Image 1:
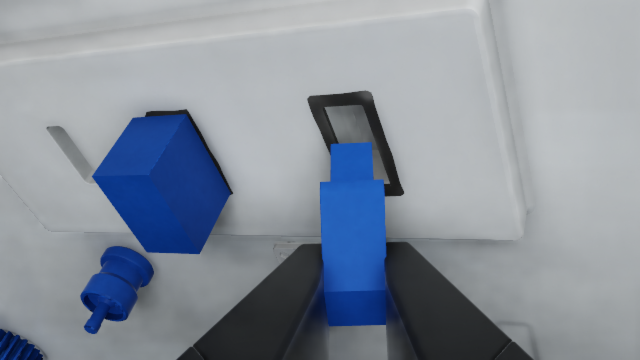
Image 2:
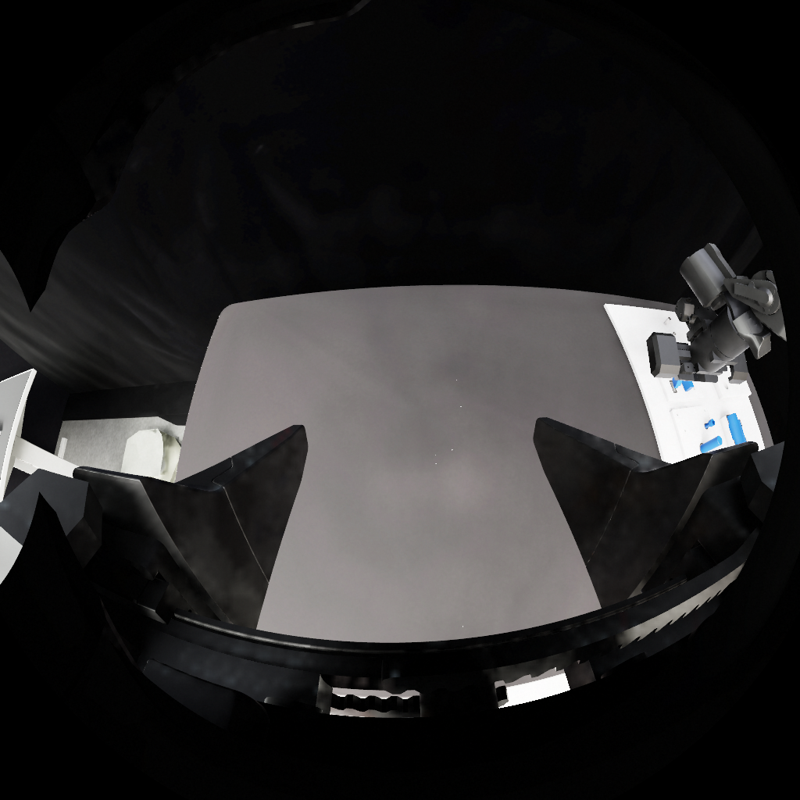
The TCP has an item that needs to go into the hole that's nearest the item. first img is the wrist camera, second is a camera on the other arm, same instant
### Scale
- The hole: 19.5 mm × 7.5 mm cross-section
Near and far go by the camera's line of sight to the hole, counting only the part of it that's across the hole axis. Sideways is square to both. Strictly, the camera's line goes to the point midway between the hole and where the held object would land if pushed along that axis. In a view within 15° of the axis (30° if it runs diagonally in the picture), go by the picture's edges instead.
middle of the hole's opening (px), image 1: [357, 148]
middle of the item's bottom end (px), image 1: [353, 180]
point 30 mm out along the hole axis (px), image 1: [306, 286]
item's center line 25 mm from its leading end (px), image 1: [356, 304]
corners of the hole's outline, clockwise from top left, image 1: [321, 106], [362, 104], [391, 187], [353, 187]
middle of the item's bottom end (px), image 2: [674, 383]
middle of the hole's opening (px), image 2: [673, 386]
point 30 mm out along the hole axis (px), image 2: [683, 378]
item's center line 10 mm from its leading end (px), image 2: [676, 380]
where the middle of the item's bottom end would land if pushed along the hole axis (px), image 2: [672, 385]
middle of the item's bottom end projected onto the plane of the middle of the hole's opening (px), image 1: [360, 159]
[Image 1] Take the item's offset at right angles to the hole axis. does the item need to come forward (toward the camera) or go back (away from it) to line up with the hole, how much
forward, 2.5 mm
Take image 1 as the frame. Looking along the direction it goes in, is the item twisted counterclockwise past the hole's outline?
No.
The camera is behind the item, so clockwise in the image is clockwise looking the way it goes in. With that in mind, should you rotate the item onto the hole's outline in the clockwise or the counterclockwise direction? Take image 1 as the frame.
Rotate it in the counterclockwise direction.
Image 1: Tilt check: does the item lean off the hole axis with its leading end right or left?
left
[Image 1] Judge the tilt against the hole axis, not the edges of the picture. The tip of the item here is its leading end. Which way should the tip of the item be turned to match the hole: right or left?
Right
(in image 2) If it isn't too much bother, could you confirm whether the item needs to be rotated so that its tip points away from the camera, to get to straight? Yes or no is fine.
No
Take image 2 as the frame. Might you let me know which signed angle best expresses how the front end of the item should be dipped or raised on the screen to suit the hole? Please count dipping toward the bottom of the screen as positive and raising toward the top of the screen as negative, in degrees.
-10°
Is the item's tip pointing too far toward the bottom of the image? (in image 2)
Yes
